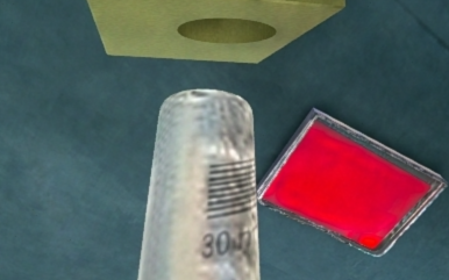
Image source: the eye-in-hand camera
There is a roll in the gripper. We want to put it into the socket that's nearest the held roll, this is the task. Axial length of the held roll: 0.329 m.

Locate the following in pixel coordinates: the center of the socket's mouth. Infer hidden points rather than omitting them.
[227, 32]
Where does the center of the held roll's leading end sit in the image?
[206, 109]
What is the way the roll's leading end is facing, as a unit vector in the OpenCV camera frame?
[-0.01, -0.85, 0.53]
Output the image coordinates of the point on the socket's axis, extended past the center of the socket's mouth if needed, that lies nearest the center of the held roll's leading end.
[225, 108]
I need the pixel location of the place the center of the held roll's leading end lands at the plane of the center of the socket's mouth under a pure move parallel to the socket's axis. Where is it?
[208, 35]
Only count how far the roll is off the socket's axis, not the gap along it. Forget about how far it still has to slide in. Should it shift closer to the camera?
Yes
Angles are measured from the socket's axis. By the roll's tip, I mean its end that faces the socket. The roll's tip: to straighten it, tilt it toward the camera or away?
Toward, by 23°.
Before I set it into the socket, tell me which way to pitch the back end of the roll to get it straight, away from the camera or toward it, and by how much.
Away from the camera by 23°
